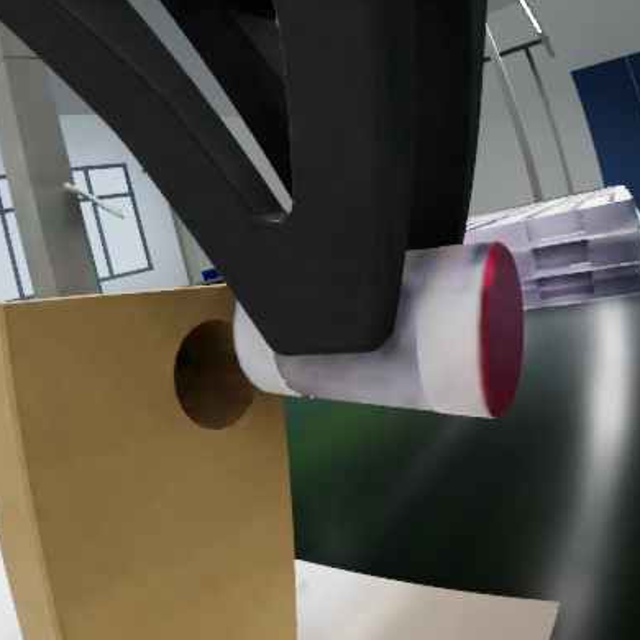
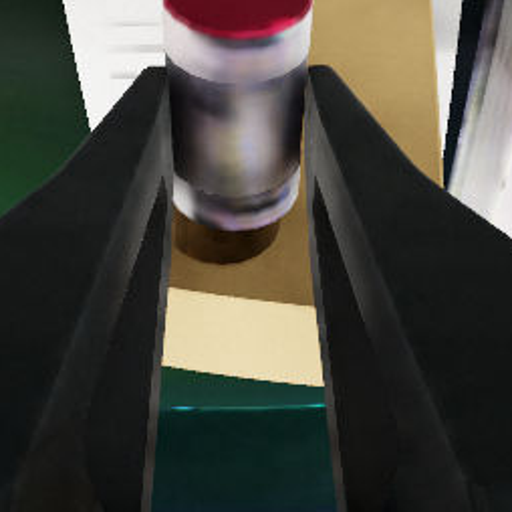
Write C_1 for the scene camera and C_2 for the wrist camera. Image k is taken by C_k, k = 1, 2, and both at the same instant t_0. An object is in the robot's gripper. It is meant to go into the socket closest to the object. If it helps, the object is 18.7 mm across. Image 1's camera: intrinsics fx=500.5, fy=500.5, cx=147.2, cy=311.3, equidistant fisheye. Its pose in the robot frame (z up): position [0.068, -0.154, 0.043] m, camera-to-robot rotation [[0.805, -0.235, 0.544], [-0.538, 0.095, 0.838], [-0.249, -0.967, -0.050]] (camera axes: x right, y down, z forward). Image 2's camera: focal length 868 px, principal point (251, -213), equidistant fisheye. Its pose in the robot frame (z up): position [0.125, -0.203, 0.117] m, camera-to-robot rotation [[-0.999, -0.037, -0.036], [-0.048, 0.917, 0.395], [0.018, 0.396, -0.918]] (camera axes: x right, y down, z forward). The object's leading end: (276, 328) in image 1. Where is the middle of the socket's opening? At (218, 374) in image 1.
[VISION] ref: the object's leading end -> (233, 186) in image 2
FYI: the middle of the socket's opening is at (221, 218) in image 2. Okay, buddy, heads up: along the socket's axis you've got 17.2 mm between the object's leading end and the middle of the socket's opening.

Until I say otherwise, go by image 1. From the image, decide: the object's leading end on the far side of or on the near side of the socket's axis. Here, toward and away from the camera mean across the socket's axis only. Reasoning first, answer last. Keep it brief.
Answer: Image 1: leading end at (276, 328), socket at (218, 374)
Image 2: leading end at (233, 186), socket at (221, 218)
Let g be the gap along the axis, d the offset away from image 1's camera, and s the offset downward in image 1
s ≈ -7.0 mm
In image 1 it looks 8.4 mm out along the axis: 0.65 g + 0.76 d + 0.05 s = 8.4
In image 2 it looks 1.6 mm across the axis (right is positive): -0.97 d + 0.23 s = 1.6
Solving: g = 17.3 mm, d = -3.3 mm
=> near side

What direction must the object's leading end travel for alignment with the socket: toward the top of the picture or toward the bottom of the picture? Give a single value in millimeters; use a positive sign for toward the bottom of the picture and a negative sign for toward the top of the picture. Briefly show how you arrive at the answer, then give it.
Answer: Leading end at (276, 328), socket at (218, 374)
Gap along the axis ≈ 17.2 mm
Pushed straight in, it lands at (202, 335)
Its miss has a component of 40.1 px toward the top of the picture
Scale that way ≈ 5.76 px/mm
Offset = 40.1 / 5.76 = 7.0 mm
=> 7.0

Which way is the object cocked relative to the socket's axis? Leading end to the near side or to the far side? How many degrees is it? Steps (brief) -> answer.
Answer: If it were straight, the object would be seen about 47° from end-on
It's seen about 50° from end-on
Its back end leans 50 - 47 = 3° to the far side, so its leading end points to the near side
=> near side, 3°

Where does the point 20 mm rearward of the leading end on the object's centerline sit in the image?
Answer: (399, 329)

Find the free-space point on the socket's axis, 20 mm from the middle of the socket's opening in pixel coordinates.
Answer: (307, 374)

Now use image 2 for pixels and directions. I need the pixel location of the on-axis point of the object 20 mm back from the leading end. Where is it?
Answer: (235, 79)

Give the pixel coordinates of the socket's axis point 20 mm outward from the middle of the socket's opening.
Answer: (224, 136)

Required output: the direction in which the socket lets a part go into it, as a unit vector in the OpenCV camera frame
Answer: [-0.05, 0.92, 0.40]

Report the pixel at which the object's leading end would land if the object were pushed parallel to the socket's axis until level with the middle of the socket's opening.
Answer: (229, 254)
